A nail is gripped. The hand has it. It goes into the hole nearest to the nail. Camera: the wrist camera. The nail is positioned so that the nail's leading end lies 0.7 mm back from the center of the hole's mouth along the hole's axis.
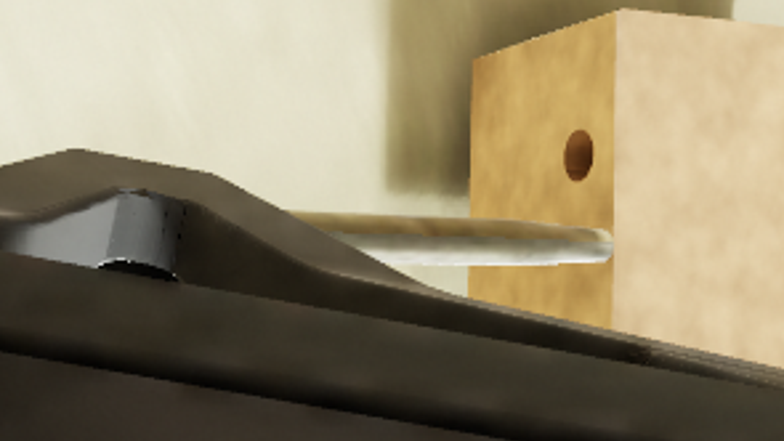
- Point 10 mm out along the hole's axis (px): (494,149)

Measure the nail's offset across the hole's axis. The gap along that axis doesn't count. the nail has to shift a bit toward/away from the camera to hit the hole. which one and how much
away, 6.8 mm

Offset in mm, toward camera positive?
6.8 mm
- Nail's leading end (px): (602,245)
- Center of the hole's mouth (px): (578,155)
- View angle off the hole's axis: 58°

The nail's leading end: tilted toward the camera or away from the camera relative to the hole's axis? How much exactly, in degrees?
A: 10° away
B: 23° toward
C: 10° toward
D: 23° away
A

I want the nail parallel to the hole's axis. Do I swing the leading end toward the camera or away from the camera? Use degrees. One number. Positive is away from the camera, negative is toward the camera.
-10
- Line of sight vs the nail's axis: 46°
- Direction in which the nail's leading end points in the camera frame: [0.90, 0.04, 0.42]
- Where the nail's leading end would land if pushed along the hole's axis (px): (609,245)
